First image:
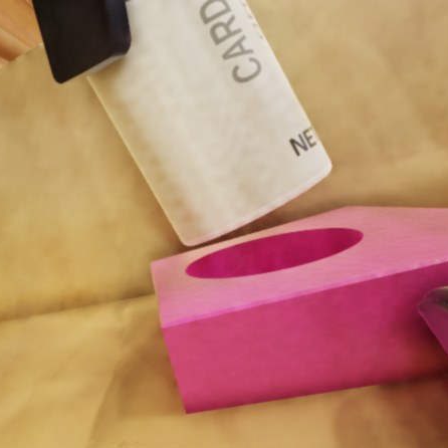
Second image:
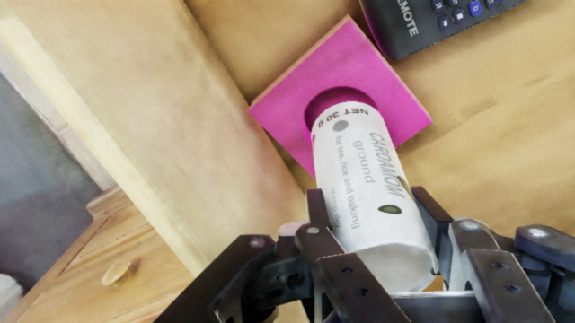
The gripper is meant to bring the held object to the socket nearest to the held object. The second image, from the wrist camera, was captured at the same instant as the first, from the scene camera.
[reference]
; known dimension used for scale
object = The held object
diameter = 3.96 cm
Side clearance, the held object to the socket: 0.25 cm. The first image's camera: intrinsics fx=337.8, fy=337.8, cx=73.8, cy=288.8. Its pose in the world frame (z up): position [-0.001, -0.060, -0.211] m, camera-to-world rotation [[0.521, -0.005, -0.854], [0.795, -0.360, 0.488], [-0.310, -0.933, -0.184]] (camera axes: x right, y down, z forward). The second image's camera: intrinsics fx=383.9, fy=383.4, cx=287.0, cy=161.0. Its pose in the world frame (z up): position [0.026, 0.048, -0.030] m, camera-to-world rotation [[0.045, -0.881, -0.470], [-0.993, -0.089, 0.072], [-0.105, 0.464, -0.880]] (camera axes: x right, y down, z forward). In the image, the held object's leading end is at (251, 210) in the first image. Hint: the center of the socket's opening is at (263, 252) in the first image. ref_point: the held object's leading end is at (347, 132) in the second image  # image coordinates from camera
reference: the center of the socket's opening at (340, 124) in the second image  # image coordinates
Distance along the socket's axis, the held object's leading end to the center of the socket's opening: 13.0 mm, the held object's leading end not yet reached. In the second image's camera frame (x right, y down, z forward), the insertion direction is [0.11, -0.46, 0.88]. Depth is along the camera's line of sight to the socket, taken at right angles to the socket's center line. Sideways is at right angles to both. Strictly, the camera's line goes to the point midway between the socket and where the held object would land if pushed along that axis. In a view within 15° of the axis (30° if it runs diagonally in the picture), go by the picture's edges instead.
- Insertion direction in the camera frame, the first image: [0.31, 0.93, 0.18]

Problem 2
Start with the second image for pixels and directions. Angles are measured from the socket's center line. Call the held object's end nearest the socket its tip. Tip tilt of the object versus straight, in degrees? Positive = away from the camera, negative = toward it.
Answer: -13°
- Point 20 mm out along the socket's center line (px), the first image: (248, 184)
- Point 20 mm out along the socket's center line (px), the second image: (341, 138)
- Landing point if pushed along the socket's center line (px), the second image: (346, 123)
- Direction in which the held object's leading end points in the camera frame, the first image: [0.52, 0.85, 0.07]

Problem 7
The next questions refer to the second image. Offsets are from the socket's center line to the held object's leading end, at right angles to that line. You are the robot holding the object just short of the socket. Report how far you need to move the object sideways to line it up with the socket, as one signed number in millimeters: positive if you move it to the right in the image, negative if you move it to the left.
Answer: -3.3 mm

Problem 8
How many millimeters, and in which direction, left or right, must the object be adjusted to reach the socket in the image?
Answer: 3.3 mm, left
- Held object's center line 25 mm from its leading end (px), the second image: (354, 161)
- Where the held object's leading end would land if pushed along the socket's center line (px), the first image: (260, 255)
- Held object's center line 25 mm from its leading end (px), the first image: (206, 131)

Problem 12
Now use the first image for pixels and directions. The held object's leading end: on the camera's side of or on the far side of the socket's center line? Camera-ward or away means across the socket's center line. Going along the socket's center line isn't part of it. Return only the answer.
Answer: Camera's side

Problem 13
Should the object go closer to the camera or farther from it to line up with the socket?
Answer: Farther

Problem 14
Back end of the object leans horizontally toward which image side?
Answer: Left
